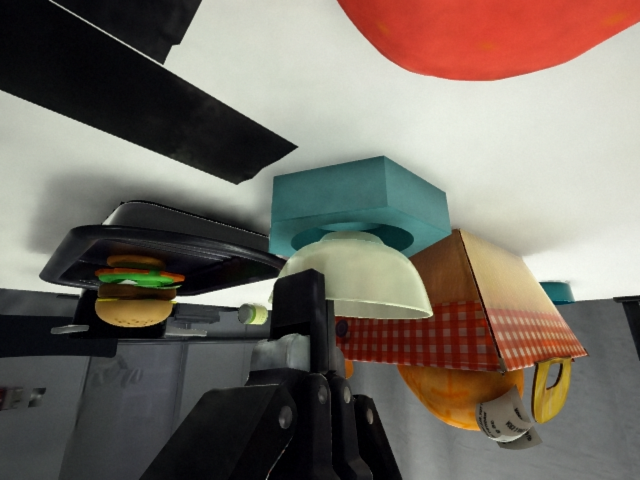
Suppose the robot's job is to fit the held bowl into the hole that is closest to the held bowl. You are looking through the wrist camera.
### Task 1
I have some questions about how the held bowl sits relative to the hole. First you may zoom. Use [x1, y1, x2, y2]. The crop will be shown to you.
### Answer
[210, 100, 510, 400]
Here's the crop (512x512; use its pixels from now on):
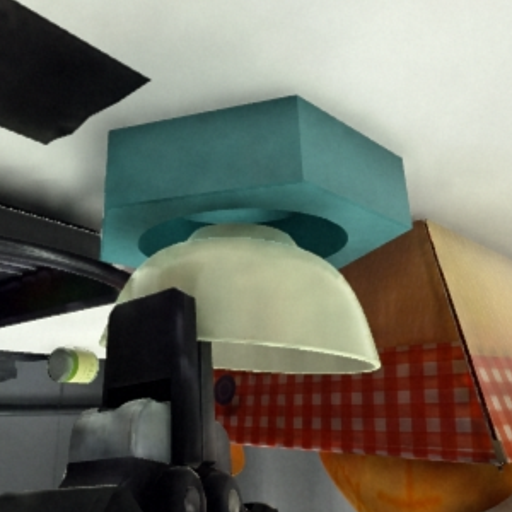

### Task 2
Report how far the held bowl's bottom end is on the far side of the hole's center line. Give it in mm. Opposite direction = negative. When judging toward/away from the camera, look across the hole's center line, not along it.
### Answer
-21.4

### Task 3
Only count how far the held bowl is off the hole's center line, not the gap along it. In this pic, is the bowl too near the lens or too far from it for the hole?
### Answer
Too near

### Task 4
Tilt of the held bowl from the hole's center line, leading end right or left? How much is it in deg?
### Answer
Right, 5°
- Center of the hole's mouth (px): (240, 247)
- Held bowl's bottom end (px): (241, 240)
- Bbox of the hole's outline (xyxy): [137, 208, 348, 272]
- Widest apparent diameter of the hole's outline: 210 px
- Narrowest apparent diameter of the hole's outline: 64 px
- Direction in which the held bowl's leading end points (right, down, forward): [0.09, -0.95, 0.31]
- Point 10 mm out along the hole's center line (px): (241, 273)
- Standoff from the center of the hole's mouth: 4.4 mm
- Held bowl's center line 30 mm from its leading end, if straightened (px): (245, 333)
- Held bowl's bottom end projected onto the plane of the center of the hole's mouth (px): (241, 227)
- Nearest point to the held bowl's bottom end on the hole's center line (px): (241, 258)
